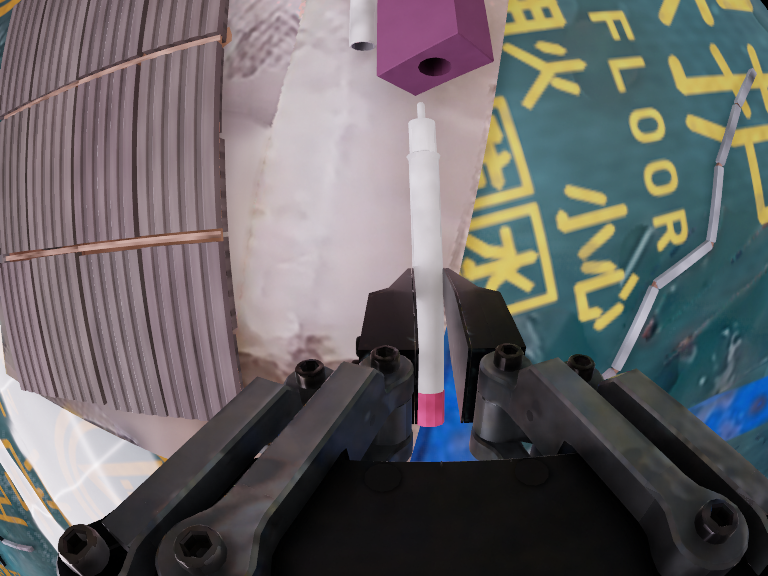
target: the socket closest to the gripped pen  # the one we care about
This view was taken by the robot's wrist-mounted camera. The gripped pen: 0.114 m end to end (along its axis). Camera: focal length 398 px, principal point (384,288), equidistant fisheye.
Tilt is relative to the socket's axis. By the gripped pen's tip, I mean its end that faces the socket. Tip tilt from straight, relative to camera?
5° toward the camera.

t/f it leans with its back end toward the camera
false

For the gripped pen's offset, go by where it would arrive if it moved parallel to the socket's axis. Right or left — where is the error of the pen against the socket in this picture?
Left
